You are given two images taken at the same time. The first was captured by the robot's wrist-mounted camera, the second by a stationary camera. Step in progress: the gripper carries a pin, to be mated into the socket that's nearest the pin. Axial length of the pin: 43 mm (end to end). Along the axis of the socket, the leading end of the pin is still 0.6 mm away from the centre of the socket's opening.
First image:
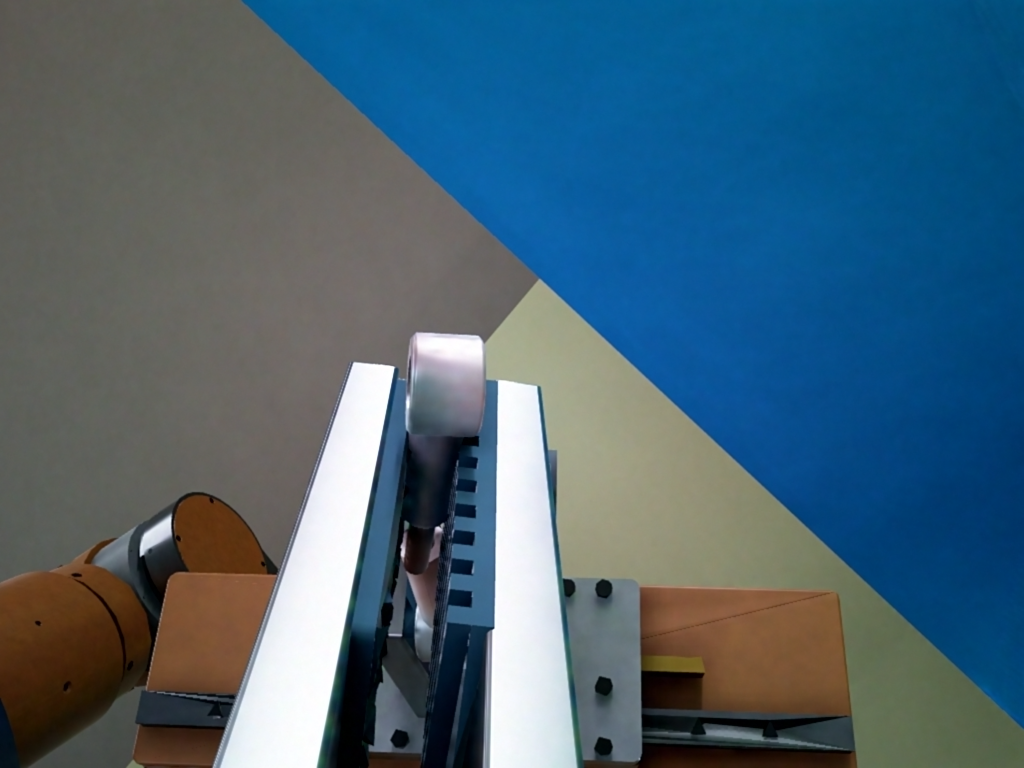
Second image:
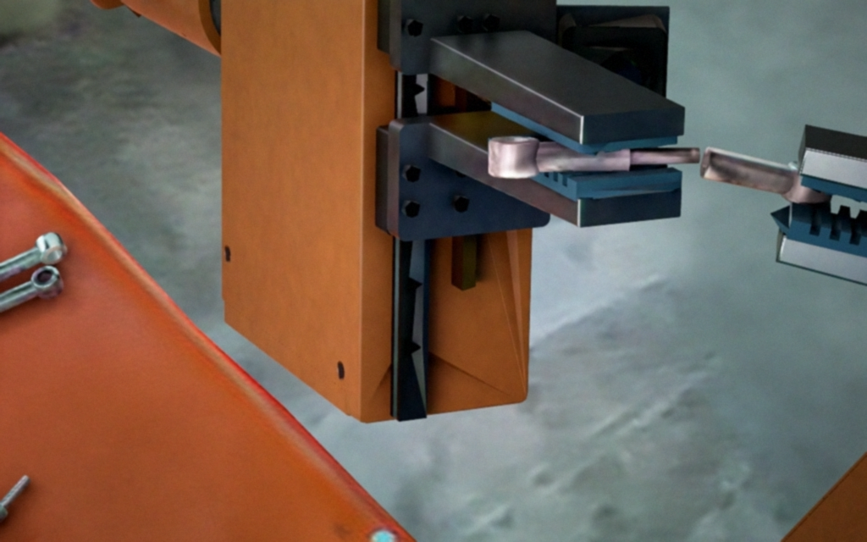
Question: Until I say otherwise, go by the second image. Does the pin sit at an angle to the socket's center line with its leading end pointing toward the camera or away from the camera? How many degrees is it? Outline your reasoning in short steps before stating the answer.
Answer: If it were straight, the pin would be seen about 77° from end-on
It's seen about 80° from end-on
Its rear end leans 80 - 77 = 3° away from the camera, so its leading end points toward the camera
Answer: Toward, 3 degrees

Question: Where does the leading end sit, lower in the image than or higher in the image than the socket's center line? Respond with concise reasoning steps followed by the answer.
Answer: Leading end at (700, 155), socket at (706, 162)
Gap along the axis ≈ 0.6 mm
Pushed straight in, it lands at (703, 156)
Its miss has a component of 5.8 px up in the image
Scale that way ≈ 4.97 px/mm
Offset = 5.8 / 4.97 = 1.2 mm
Answer: Higher

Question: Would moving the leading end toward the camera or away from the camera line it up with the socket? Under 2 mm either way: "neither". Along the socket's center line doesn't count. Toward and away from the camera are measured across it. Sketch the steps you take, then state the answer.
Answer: The second image: leading end at (700, 155), socket at (706, 162)
The first image: leading end at (415, 565), socket at (422, 543)
Let g be the gap along the axis, d the offset away from the second image's camera, and s the offset downward in the second image
s ≈ -1.2 mm
In the second image it looks 1.4 mm out along the axis: 0.97 g + 0.23 d = 1.4
In the first image it looks -2.5 mm out along the axis: 0.53 g - 0.85 d - 0.07 s = -2.5
Solving: g = 0.6 mm, d = 3.4 mm
Answer: Toward
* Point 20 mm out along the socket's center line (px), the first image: (403, 454)
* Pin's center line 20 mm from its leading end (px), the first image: (429, 481)
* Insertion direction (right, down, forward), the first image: [0.04, 0.64, 0.76]
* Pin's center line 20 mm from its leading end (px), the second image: (602, 156)
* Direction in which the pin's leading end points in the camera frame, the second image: [1.00, -0.01, 0.08]
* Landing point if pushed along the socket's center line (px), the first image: (416, 567)
